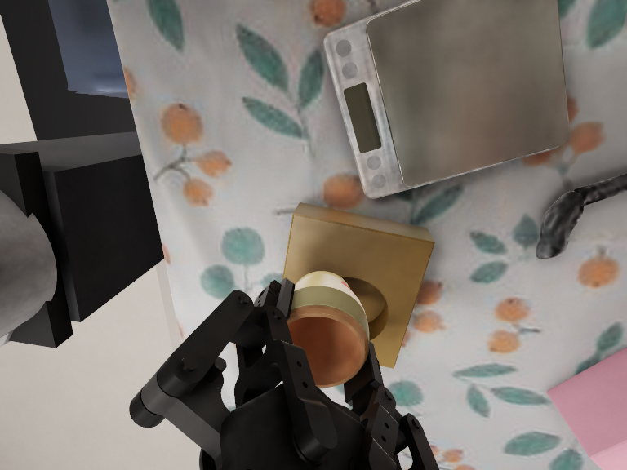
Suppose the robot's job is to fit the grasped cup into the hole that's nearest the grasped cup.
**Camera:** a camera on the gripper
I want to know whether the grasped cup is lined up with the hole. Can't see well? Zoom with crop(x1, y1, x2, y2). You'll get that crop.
crop(160, 180, 420, 440)
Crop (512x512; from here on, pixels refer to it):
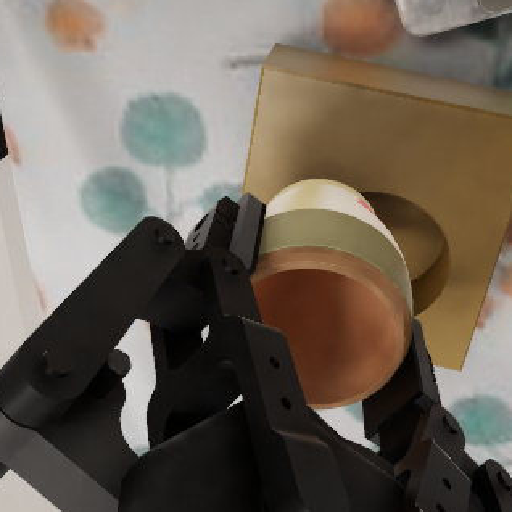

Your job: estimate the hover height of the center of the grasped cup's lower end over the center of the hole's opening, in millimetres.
5

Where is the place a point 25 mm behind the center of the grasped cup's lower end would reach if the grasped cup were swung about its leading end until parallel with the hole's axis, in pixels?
(312, 268)

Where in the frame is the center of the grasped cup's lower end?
(320, 228)

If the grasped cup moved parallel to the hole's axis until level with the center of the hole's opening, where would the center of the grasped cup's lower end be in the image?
(321, 221)

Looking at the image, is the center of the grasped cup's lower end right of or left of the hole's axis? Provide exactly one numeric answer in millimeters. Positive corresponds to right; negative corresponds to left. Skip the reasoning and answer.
-20

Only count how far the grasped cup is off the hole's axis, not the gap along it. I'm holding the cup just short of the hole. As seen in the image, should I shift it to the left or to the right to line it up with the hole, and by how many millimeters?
To the right, 20 mm

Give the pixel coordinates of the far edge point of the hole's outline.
(363, 324)

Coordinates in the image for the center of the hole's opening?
(372, 261)

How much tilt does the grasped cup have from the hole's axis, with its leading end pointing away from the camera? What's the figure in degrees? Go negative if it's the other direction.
-2

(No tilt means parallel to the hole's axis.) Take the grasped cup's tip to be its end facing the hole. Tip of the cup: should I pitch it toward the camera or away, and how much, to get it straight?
Away, 2°

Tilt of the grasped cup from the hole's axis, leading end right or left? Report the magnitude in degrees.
3 degrees left

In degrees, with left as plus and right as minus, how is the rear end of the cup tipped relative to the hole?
-3°

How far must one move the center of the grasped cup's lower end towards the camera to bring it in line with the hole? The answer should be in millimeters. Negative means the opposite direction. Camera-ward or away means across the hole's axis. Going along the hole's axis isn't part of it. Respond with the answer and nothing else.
-13

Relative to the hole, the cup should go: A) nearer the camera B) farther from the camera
B

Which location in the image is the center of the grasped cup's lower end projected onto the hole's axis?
(371, 269)
